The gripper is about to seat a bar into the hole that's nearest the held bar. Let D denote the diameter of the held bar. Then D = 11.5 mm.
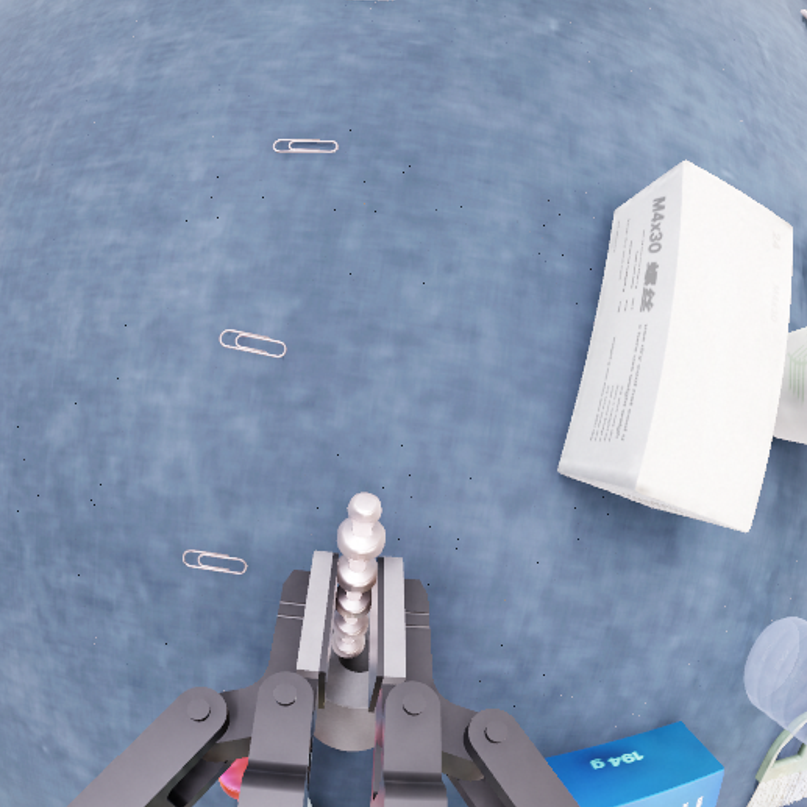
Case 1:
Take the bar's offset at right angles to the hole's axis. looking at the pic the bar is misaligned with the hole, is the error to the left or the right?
to the left
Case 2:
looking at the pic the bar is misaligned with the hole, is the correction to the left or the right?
to the right
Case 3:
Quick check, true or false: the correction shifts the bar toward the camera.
True
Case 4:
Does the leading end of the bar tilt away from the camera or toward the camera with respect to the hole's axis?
away
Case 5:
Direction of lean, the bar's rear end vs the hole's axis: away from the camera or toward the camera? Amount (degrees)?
toward, 12 deg
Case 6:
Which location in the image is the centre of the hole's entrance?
(358, 655)
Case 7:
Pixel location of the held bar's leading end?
(347, 643)
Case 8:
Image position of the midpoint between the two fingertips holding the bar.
(354, 594)
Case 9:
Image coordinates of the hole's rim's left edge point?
(338, 652)
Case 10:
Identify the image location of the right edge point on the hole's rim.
(378, 657)
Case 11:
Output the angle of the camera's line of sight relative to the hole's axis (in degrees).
33 deg
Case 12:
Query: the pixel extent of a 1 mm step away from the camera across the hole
2.3
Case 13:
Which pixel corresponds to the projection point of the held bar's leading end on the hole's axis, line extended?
(359, 648)
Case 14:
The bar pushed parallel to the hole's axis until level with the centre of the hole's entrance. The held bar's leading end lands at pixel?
(347, 650)
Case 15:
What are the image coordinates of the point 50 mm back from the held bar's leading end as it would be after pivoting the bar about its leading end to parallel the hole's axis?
(357, 541)
